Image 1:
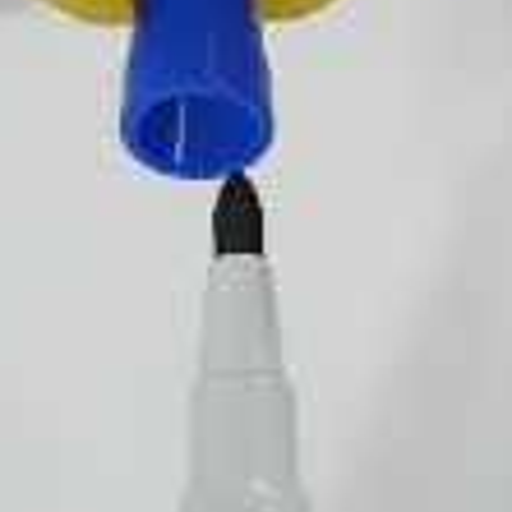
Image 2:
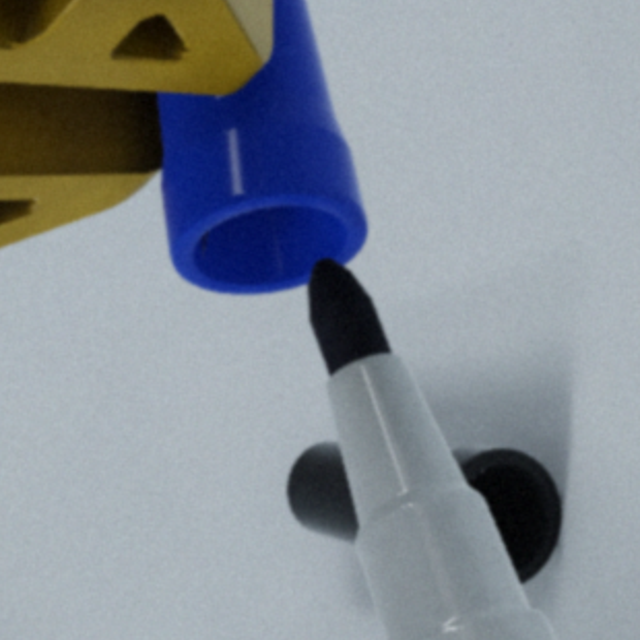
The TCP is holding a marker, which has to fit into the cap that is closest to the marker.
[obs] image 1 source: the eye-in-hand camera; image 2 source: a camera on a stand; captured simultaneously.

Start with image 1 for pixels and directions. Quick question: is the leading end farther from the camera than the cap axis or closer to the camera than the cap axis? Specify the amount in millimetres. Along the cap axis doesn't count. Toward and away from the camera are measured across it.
farther, 1.5 mm

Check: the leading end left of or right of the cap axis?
right

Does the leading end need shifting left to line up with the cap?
yes

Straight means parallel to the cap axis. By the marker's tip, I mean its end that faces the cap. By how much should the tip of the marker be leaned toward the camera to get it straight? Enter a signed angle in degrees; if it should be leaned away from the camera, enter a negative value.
-11.6°

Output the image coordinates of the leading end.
(237, 172)

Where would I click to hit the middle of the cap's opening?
(197, 135)

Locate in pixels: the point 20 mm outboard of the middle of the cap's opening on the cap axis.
(198, 336)

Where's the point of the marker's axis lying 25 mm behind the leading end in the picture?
(242, 449)

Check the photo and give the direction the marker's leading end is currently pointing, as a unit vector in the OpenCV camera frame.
[-0.02, -0.98, 0.19]

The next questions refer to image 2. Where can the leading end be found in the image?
(322, 261)

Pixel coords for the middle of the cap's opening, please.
(270, 247)

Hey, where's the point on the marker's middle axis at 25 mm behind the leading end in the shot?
(444, 589)

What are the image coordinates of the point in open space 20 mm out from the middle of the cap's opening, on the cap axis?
(317, 503)

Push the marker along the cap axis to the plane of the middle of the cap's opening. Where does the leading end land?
(315, 225)

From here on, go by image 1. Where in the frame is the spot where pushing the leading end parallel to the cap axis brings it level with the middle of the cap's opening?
(236, 146)
